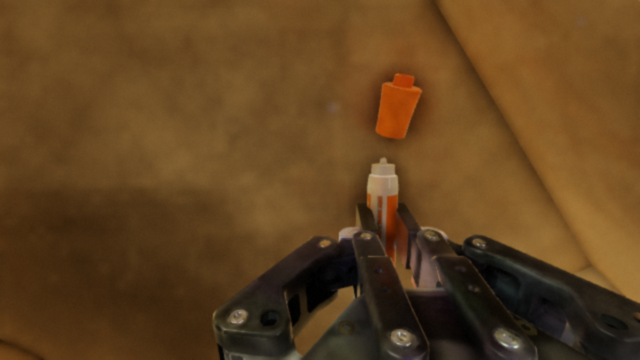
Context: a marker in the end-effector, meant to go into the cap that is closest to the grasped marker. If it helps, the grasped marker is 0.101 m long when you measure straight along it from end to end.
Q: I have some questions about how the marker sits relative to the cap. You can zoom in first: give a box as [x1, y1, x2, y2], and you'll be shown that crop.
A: [330, 100, 460, 230]
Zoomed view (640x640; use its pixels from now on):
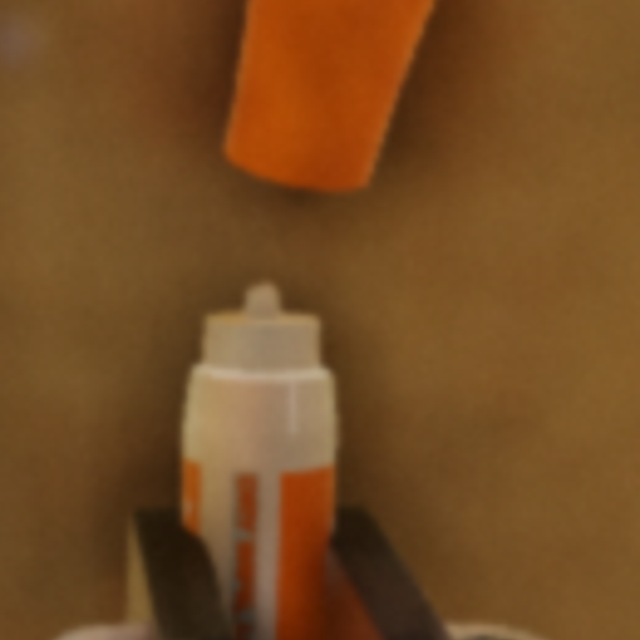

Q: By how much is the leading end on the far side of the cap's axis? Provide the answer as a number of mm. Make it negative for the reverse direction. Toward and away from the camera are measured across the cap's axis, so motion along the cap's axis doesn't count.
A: 3

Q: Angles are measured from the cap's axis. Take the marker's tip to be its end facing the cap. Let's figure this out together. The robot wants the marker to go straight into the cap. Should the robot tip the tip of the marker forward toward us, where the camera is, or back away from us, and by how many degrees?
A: Forward toward us, 16 degrees.

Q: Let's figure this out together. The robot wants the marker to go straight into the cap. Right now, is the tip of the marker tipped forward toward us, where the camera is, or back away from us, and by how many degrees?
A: Back away from us, 16 degrees.

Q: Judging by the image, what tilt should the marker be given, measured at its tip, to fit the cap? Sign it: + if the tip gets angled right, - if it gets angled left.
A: 12°
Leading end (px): (263, 283)
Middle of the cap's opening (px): (296, 163)
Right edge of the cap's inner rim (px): (363, 177)
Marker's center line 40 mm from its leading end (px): (253, 620)
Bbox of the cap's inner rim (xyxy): [232, 141, 362, 187]
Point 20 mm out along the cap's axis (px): (254, 330)
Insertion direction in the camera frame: [0.12, -0.87, -0.48]
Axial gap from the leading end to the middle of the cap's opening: 15 mm
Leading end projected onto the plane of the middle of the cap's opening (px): (295, 156)
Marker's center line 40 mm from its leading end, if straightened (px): (191, 568)
